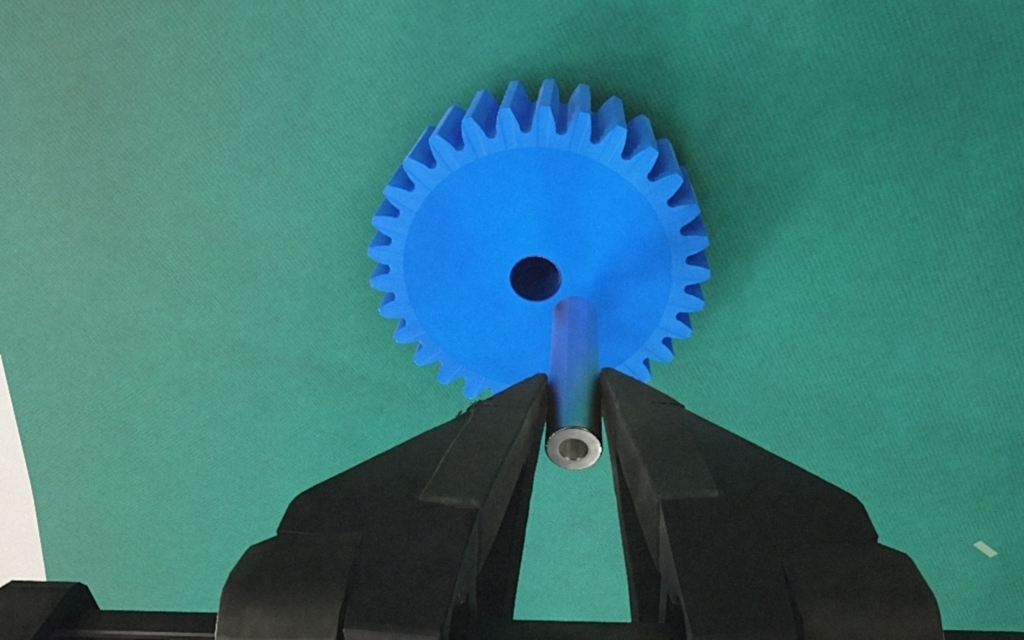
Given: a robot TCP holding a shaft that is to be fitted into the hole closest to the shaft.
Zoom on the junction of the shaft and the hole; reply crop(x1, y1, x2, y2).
crop(440, 210, 650, 420)
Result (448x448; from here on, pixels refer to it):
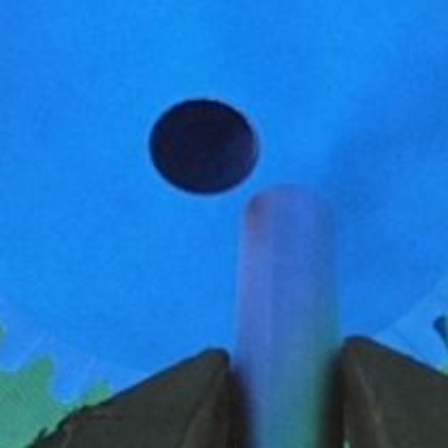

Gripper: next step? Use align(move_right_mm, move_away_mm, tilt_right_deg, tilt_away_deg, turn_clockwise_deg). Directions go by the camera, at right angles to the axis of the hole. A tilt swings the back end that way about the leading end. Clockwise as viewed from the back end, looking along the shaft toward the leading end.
align(-11.7, -3.1, 0, -1, 0)
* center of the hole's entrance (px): (204, 147)
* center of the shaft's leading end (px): (288, 222)
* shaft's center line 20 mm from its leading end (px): (287, 313)
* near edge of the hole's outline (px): (206, 100)
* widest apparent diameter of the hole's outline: 104 px
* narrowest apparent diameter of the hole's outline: 92 px
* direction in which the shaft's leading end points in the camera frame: [0.08, -0.53, 0.84]
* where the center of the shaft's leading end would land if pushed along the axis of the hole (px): (289, 174)
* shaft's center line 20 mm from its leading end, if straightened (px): (286, 310)
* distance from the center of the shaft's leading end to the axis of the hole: 12.1 mm
